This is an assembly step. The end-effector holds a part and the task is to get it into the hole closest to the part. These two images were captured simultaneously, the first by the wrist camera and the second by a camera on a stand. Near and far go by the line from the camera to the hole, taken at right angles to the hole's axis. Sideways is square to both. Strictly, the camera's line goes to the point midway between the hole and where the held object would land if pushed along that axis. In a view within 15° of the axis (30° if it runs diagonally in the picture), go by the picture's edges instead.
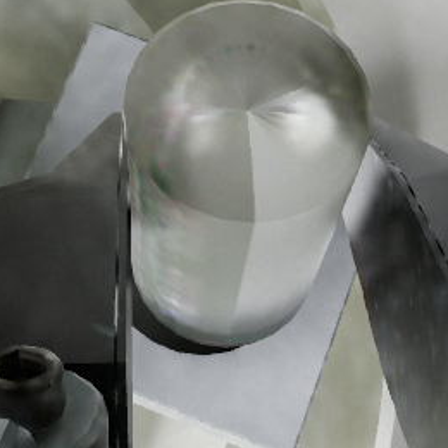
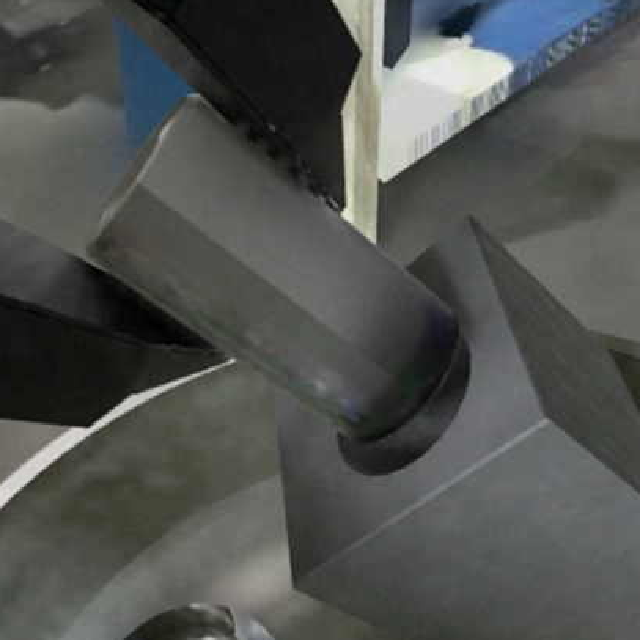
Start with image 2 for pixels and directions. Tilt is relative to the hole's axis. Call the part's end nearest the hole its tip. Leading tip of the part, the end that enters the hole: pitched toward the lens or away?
Toward the lens

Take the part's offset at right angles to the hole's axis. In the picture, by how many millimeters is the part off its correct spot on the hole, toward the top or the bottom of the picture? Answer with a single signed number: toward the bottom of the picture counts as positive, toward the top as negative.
-2.6 mm

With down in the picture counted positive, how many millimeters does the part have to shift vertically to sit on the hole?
2.6 mm

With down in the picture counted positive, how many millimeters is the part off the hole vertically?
-2.6 mm

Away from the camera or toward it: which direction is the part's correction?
Away from the camera.
